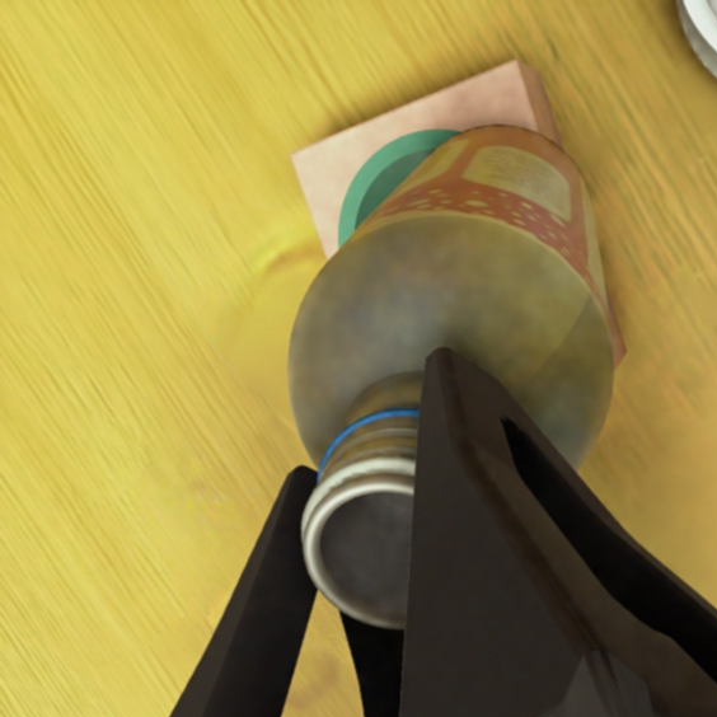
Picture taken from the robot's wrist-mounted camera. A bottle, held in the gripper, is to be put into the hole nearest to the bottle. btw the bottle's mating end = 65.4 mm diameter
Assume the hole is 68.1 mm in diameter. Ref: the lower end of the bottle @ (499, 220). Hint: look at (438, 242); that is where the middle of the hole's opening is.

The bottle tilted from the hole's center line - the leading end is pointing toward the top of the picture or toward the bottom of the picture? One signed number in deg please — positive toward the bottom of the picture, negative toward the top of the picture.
-13
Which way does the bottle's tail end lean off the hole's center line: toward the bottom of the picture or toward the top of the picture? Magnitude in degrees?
down, 13 degrees
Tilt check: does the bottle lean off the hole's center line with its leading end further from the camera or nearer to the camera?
further
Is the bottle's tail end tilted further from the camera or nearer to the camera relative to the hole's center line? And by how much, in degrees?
nearer, 9 degrees
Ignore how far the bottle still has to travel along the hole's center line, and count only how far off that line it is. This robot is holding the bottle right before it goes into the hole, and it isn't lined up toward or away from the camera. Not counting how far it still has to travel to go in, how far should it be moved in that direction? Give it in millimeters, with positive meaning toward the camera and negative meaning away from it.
-28.0 mm
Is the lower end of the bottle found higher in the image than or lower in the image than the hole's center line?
higher
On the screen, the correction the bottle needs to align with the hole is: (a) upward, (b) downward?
(b) downward
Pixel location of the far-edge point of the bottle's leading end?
(410, 239)
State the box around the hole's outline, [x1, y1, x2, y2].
[354, 148, 526, 332]
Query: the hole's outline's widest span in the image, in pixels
185 px
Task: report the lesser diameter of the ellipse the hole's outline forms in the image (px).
171 px
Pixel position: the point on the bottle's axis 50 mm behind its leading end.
(486, 259)
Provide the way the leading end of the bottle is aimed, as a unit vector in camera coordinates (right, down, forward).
[0.09, -0.39, 0.91]
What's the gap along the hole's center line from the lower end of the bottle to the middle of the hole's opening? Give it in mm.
10.9 mm
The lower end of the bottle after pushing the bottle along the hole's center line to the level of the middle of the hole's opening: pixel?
(507, 218)
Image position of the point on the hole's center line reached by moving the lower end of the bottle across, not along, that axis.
(427, 244)
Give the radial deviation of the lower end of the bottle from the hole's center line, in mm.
28.3 mm
